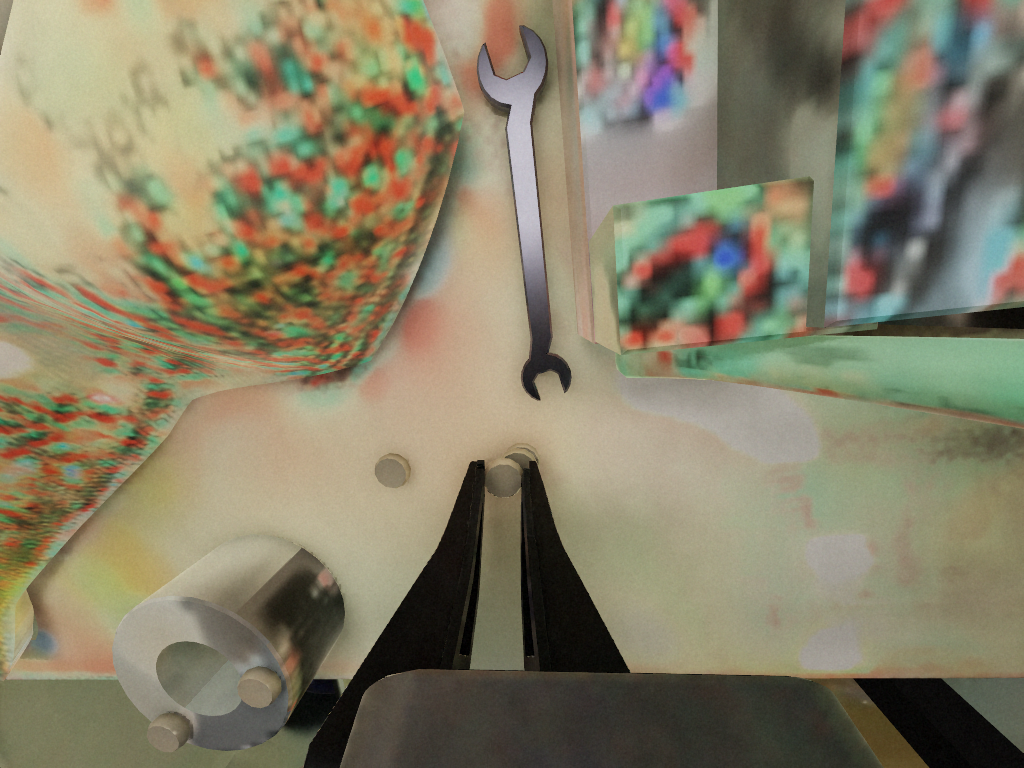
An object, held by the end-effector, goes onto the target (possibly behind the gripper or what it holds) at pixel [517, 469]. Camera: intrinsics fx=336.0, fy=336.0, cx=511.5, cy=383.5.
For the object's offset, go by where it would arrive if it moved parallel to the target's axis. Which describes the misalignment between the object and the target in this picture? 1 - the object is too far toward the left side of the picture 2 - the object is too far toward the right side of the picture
1
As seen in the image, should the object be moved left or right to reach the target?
Right
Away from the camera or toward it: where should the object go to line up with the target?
Toward it
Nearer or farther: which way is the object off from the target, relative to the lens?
Farther
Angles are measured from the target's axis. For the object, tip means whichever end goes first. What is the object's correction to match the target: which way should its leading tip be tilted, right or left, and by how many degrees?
Right, 5 degrees
